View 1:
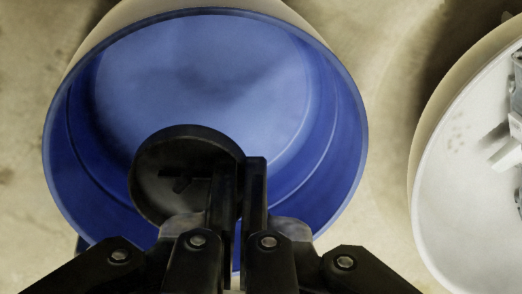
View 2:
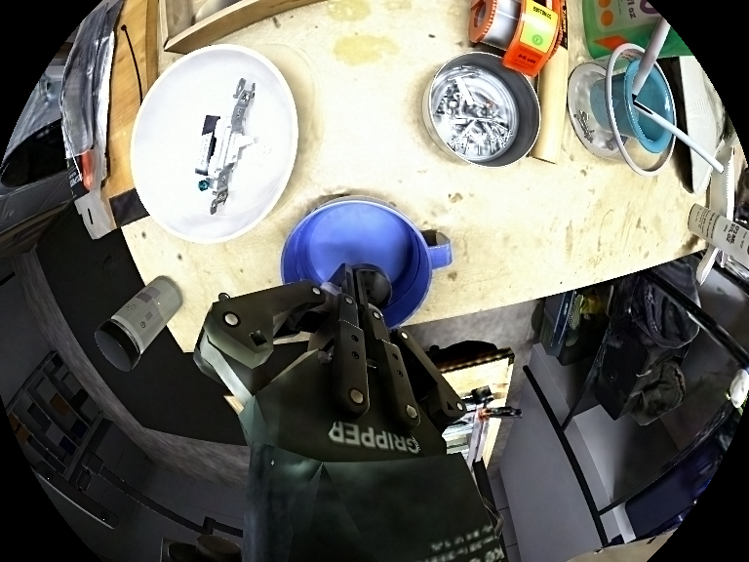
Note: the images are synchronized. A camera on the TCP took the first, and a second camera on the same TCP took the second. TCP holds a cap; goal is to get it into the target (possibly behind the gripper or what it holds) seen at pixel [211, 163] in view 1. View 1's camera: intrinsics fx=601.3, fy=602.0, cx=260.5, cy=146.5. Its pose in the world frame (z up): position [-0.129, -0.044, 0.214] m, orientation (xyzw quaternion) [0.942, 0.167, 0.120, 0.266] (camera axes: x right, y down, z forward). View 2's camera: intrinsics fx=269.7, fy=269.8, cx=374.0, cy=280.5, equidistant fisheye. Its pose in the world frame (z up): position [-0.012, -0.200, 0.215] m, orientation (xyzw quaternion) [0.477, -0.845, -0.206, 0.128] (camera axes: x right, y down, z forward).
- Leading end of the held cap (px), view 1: (192, 174)
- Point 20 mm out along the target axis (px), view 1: (215, 200)
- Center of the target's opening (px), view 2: (355, 277)
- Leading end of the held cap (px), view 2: (362, 287)
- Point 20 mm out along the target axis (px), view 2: (354, 291)
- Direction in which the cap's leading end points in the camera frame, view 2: [-0.12, -0.56, 0.82]
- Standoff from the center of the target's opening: 6.5 mm
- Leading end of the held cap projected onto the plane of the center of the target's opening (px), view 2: (362, 282)
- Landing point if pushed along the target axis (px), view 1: (191, 163)
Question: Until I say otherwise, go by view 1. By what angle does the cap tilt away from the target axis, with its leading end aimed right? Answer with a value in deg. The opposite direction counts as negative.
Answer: 8
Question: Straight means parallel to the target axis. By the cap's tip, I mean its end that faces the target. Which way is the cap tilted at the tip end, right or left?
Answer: Right
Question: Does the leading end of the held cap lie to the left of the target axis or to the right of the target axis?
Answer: Left
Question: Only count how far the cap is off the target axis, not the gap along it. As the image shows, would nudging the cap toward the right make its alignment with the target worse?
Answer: No
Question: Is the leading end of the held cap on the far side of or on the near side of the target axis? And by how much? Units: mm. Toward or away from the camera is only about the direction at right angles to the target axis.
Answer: Near side, 0.8 mm
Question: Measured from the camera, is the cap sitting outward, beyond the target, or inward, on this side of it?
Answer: Inward
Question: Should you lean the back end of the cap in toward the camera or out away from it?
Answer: away
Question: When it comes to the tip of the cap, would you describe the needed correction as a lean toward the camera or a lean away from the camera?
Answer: Toward
